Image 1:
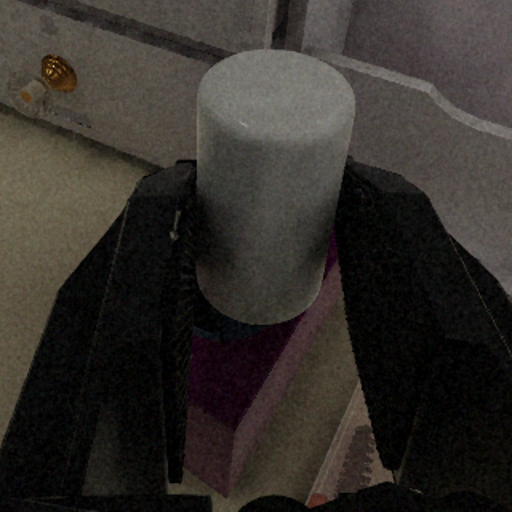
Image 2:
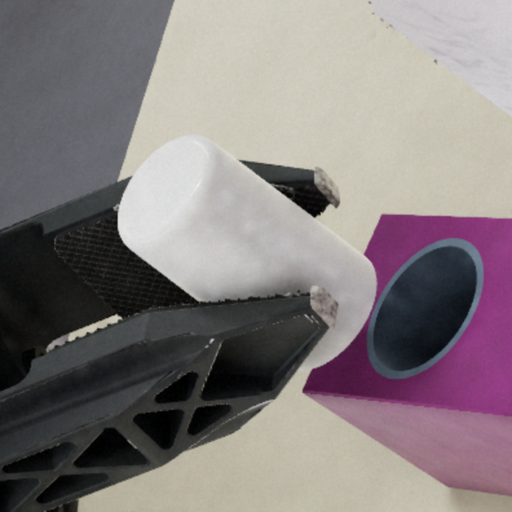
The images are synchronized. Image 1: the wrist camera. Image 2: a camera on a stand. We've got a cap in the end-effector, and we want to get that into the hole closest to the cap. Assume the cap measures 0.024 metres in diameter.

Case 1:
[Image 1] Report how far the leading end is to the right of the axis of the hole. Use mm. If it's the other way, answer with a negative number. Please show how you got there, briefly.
Leading end at (259, 269), hole at (224, 279)
Gap along the axis ≈ 16.4 mm
Pushed straight in, it lands at (253, 314)
Its miss has a component of 31.9 px right
Scale that way ≈ 4.63 px/mm
Offset = 31.9 / 4.63 = 6.9 mm
Answer: 6.9
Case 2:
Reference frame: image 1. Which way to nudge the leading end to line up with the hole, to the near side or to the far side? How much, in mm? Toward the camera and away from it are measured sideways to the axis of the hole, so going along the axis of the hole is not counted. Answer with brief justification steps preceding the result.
Image 1: leading end at (259, 269), hole at (224, 279)
Image 2: leading end at (326, 312), hole at (424, 308)
Let g be the gap along the axis, d the offset away from image 1's camera, and s the offset to the right in image 1
s ≈ 6.9 mm
In image 1 it looks 2.1 mm out along the axis: 0.55 g + 0.84 d - 0.04 s = 2.1
In image 2 it looks 13.8 mm out along the axis: 0.83 g - 0.39 d - 0.41 s = 13.8
Solving: g = 16.3 mm, d = -7.9 mm
Answer: 7.9 mm to the far side
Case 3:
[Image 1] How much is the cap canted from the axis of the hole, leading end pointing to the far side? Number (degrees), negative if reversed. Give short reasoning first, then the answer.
If it were straight, the cap would be seen about 35° from end-on
It's seen about 37° from end-on
Its back end leans 37 - 35 = 2° to the far side, so its leading end points to the near side
Answer: -2
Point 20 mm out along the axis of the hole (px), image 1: (227, 222)
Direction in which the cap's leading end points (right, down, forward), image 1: [-0.06, 0.78, 0.62]
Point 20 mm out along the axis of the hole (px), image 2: (347, 254)
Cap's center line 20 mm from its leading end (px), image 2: (250, 254)
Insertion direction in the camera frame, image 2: [0.70, 0.49, 0.52]
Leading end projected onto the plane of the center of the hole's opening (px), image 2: (389, 355)
